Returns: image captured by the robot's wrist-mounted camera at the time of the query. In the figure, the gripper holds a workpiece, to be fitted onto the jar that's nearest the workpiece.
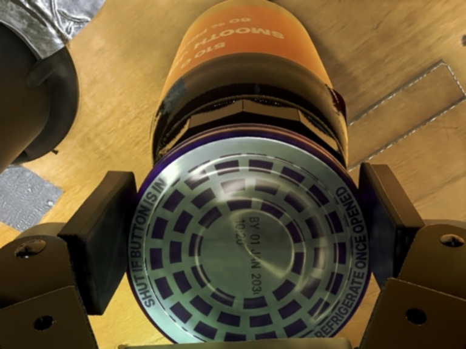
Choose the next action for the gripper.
Tilt the workpiece's rear end 20° farther from the camera, pivoting on its leading end. Shift the workpiece 0.9 mm right and 3.8 mm closer to the camera. Then guide it straight on.

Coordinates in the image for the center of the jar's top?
[250, 204]

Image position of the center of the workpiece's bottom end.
[247, 244]

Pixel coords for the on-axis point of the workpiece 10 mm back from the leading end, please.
[247, 257]

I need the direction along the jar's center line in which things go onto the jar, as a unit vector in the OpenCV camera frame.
[0.02, -0.52, 0.85]

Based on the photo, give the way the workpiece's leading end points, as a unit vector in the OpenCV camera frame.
[0.04, -0.20, 0.98]

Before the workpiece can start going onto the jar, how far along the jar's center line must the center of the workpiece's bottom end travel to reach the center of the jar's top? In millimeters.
13.8 mm

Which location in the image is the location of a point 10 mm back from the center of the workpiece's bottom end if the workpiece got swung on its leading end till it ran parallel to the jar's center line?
[248, 268]

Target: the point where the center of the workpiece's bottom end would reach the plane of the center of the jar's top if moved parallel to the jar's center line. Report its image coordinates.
[247, 214]
